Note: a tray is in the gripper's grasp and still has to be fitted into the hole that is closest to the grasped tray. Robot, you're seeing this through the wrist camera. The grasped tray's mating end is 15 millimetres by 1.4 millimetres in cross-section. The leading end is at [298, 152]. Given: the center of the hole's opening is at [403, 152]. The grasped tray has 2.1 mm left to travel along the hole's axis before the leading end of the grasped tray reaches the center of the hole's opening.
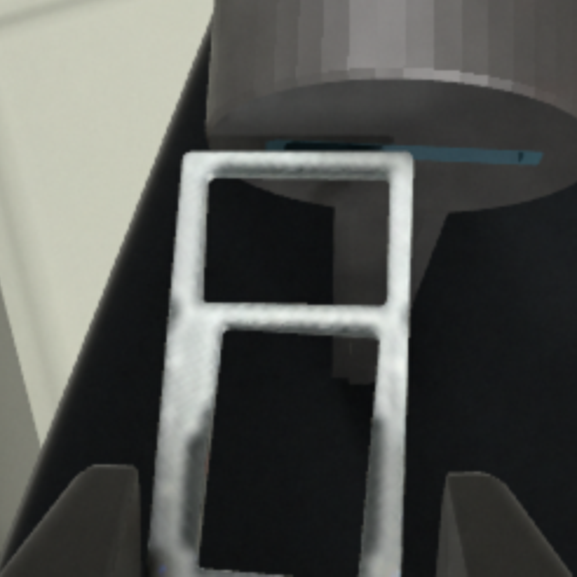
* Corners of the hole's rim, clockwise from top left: [284, 140], [524, 152], [520, 163], [284, 152]
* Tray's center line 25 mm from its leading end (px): [279, 555]
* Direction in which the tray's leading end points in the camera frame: [0.04, -0.93, 0.35]
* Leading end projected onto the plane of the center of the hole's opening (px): [299, 120]
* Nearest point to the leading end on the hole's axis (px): [403, 182]
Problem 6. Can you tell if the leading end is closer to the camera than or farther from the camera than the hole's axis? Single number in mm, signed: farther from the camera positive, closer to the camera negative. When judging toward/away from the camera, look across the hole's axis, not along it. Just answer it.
-5
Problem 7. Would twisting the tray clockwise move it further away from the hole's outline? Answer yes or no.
No
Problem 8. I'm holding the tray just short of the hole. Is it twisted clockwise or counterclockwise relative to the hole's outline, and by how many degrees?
Counterclockwise, 5.8 degrees.
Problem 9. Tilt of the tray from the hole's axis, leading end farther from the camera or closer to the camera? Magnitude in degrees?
Closer, 1.7°
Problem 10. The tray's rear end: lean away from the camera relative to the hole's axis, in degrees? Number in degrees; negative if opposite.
1.7
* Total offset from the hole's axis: 9 mm
